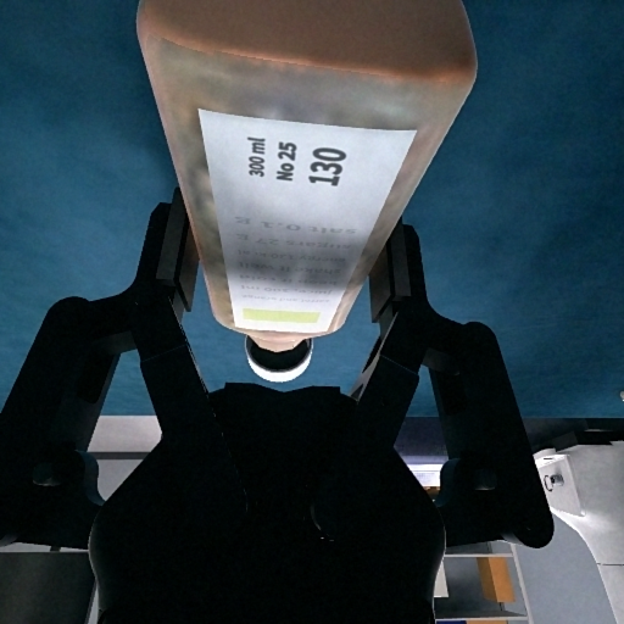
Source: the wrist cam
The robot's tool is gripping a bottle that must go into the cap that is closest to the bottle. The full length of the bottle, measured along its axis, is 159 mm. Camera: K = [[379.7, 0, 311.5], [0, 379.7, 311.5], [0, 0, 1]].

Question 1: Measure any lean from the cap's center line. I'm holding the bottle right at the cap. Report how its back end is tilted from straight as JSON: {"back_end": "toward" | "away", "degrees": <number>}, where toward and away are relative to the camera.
{"back_end": "toward", "degrees": 8.5}
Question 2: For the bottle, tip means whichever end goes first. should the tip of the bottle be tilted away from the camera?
no
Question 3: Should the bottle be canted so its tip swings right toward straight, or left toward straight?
Right
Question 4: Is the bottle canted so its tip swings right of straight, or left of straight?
Left
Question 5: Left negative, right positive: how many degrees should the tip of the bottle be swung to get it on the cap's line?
4.0°
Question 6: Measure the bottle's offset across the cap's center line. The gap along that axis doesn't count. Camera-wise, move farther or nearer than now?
Nearer
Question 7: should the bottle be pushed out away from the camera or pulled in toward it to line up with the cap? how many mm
pulled in toward the camera, 1.8 mm
